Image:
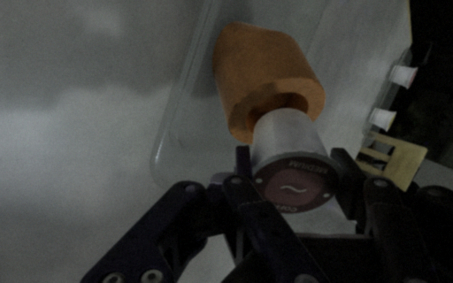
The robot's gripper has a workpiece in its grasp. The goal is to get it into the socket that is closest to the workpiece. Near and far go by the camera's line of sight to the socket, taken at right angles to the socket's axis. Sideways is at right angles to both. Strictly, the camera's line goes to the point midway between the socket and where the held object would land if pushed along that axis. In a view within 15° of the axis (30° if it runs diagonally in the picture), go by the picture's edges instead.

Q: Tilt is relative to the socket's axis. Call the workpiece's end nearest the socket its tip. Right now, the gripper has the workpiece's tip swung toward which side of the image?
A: Right
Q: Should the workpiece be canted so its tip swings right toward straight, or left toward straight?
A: Left
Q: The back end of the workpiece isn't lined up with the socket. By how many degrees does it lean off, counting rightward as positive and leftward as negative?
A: -7.7°
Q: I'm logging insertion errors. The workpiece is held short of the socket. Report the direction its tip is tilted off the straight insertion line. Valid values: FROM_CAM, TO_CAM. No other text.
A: FROM_CAM
